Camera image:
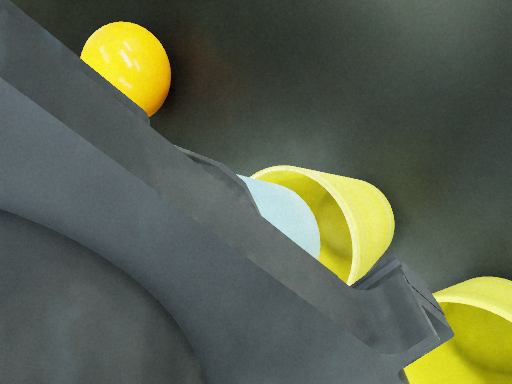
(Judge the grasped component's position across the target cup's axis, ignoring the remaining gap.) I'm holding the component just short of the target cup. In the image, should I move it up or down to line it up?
down
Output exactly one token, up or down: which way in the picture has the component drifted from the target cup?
up
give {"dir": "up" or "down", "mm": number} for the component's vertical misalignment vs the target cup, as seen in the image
{"dir": "up", "mm": 4}
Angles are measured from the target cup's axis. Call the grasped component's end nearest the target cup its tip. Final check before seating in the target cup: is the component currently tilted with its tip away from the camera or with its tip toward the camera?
It is tilted with its tip 4.7° away from the camera.
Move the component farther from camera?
No
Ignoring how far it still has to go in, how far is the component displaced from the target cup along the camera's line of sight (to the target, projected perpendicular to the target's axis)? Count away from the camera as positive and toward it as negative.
+3 mm
